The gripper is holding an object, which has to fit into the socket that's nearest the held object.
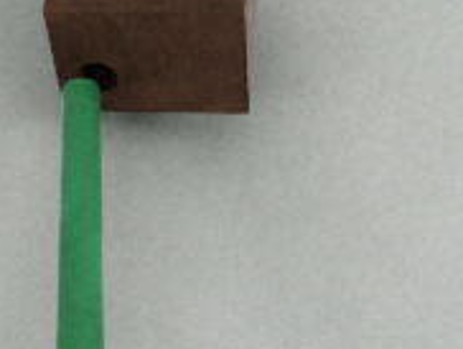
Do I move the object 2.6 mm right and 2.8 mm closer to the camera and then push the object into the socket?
Not yet. That move goes the wrong way. Tilt the object's rear end 8° left and 8° farther from the camera, pivoting on its leading end. Shift the object 2.6 mm right and 2.8 mm farther from the camera. Then guide it straight in.
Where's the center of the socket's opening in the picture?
[97, 77]
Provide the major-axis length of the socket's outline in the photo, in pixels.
41
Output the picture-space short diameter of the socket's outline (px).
28
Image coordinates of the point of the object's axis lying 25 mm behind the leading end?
[81, 175]
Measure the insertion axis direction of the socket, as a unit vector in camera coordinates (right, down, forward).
[0.16, -0.74, 0.65]
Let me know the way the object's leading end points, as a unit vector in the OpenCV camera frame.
[0.00, -0.67, 0.75]
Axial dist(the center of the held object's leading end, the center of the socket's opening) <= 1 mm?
No
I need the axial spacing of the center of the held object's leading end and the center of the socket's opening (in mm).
8.1
